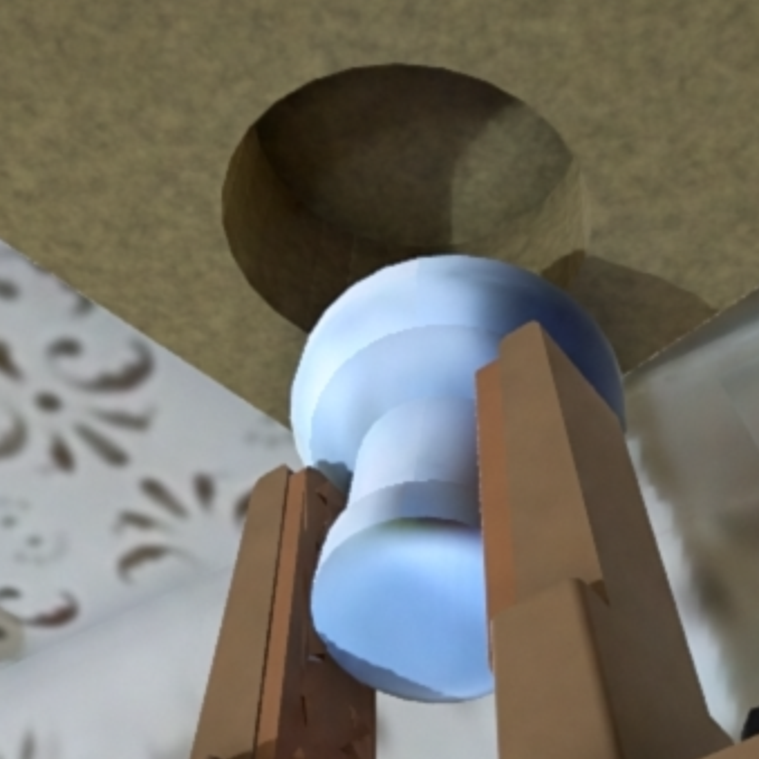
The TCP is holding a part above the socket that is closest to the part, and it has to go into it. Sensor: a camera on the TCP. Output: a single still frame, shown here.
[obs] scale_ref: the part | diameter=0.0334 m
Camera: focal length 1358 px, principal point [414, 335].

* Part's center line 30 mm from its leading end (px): [432, 590]
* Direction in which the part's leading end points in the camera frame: [0.10, -0.47, 0.88]
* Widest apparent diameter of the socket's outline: 369 px
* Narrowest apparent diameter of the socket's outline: 293 px
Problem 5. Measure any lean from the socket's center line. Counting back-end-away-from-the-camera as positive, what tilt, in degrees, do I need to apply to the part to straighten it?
14 degrees
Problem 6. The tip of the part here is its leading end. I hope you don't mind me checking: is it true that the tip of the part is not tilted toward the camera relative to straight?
Yes
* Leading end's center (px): [459, 404]
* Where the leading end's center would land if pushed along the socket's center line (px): [463, 328]
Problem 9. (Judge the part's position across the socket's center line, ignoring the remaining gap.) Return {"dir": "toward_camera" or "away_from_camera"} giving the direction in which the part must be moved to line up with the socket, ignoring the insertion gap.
{"dir": "toward_camera"}
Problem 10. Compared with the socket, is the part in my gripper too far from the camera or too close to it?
It's too far from the camera.
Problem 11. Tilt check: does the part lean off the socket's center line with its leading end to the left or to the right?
Right
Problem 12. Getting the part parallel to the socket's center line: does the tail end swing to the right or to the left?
Right
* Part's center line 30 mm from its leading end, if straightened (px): [447, 650]
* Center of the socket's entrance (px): [405, 225]
